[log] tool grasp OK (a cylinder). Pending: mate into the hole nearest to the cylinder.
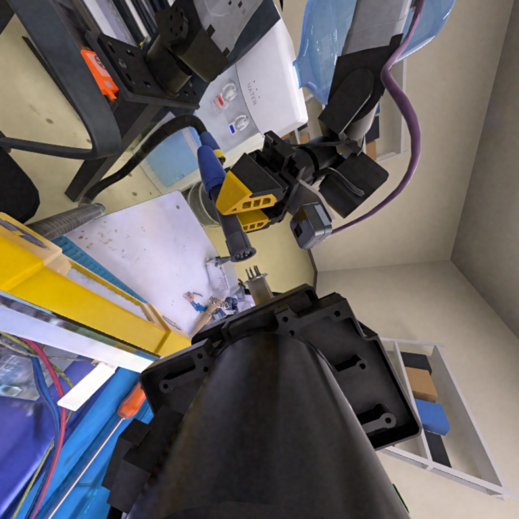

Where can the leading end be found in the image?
(250, 267)
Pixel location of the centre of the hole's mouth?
(243, 256)
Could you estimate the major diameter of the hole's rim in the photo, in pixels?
20 px
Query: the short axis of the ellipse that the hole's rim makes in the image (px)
7 px
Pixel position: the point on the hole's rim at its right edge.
(252, 252)
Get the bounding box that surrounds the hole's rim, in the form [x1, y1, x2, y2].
[234, 251, 252, 260]
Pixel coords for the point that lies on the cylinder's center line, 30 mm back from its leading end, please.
(261, 293)
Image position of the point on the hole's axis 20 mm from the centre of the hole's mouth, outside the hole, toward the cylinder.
(249, 273)
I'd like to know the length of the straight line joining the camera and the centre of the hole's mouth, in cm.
16.9 cm
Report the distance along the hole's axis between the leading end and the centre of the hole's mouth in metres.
0.014 m
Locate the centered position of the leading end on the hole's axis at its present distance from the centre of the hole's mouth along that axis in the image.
(247, 267)
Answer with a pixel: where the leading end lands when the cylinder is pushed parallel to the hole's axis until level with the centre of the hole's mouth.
(246, 256)
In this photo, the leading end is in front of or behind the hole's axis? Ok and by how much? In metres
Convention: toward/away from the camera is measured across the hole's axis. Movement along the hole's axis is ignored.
Can't tell exactly from this view: somewhere between 0.001 m behind and 0.015 m behind. I'd look again from closer, or from another side.
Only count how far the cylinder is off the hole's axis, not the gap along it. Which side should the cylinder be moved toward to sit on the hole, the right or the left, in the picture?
left
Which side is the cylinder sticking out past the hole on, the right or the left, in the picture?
right
